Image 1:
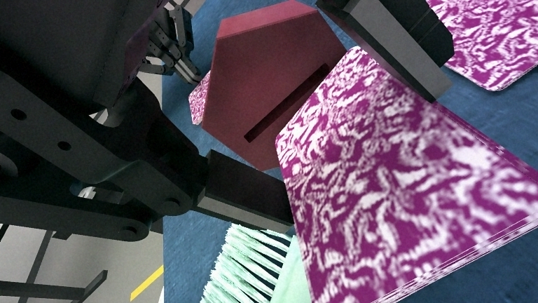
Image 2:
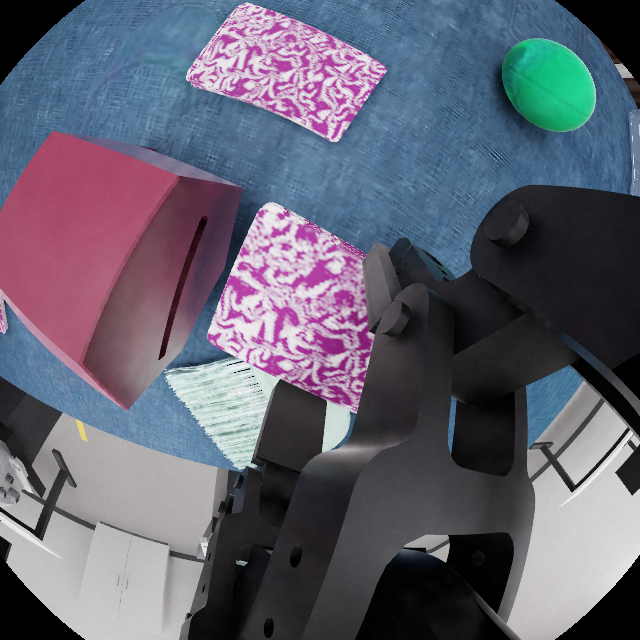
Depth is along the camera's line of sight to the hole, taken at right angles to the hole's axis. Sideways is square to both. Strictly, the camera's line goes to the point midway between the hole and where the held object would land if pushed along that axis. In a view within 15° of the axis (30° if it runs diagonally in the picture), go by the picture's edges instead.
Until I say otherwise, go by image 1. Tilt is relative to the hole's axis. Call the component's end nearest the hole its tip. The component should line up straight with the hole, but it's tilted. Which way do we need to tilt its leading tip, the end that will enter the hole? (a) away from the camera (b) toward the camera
a

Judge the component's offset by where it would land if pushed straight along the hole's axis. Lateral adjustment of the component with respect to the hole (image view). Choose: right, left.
Left

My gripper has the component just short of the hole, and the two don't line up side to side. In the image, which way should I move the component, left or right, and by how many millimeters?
Left, 14 mm

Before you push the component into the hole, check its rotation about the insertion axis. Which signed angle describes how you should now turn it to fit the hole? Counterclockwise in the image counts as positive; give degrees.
-11.6°

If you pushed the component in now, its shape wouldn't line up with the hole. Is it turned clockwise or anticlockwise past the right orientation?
It's turned anticlockwise past it.

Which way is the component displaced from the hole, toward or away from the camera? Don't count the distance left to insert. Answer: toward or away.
toward

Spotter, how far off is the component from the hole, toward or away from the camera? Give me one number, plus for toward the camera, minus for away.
+4 mm

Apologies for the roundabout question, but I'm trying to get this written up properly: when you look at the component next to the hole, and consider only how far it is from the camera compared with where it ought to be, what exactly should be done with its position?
Move it farther from the camera
